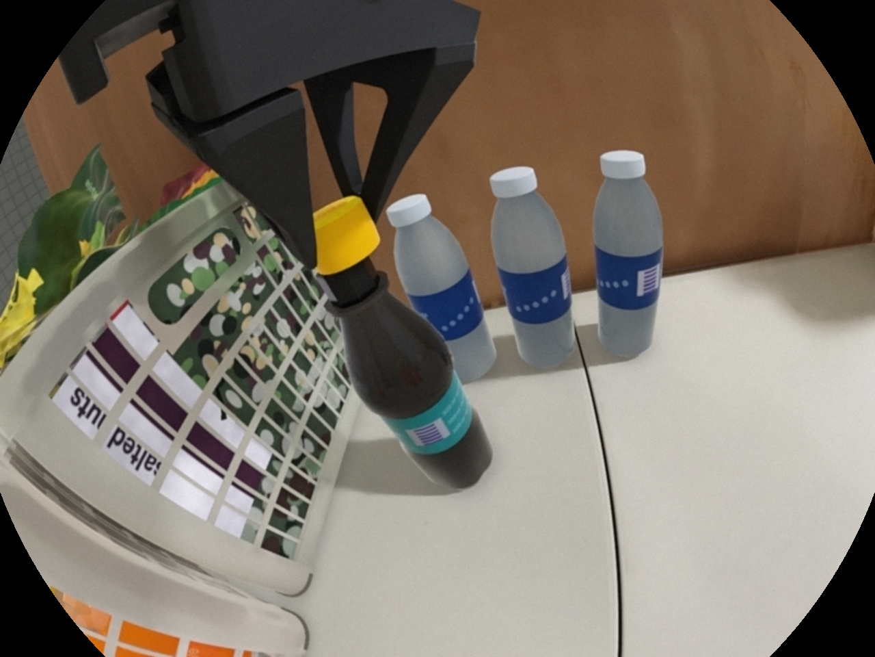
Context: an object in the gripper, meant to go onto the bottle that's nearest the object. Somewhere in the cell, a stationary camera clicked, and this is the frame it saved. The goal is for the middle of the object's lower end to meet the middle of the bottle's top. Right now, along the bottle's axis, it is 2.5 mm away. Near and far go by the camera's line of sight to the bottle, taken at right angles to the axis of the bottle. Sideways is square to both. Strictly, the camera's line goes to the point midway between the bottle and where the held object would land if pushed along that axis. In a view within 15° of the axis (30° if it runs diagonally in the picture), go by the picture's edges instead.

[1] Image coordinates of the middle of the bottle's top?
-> [339, 262]

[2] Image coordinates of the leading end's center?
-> [348, 253]

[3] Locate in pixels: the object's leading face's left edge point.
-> [317, 271]

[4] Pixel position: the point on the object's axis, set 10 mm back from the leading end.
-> [336, 232]

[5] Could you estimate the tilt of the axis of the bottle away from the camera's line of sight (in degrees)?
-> 71.8

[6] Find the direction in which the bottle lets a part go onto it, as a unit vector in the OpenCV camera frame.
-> [0.33, 0.73, 0.60]

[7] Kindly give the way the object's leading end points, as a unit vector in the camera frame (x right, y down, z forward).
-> [0.33, 0.72, 0.61]

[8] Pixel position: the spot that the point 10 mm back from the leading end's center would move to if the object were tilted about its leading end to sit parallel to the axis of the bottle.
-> [336, 232]

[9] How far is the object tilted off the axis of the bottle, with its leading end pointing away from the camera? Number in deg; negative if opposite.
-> 1.1

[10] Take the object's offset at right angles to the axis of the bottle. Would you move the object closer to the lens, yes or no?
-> No
